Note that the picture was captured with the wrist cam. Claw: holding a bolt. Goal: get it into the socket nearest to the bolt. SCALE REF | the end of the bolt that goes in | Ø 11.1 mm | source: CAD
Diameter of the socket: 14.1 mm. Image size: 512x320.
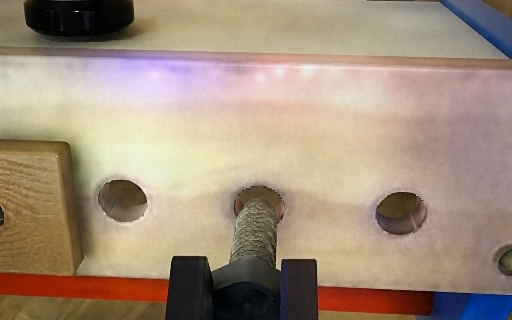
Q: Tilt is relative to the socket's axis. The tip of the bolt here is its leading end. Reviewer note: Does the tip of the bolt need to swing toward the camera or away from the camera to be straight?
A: The tip needs to swing 2° toward the camera.
